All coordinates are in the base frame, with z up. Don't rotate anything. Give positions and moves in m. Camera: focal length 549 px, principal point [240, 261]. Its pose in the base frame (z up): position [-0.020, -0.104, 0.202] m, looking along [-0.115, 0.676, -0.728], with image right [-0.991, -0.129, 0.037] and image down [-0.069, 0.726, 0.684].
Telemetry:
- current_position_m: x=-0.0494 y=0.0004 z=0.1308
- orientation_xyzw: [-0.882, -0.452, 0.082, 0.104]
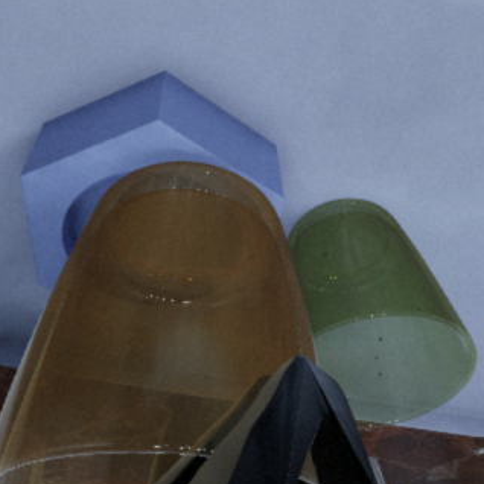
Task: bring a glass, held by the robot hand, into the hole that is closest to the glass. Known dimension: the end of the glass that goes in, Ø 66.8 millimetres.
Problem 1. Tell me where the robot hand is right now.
x=-0.0494 y=0.0004 z=0.1308
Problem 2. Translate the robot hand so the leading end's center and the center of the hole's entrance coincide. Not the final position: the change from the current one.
x=0.0125 y=0.0234 z=-0.0150
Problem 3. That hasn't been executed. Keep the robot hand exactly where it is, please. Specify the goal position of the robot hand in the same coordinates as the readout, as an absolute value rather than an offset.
x=-0.0494 y=0.0004 z=0.1308
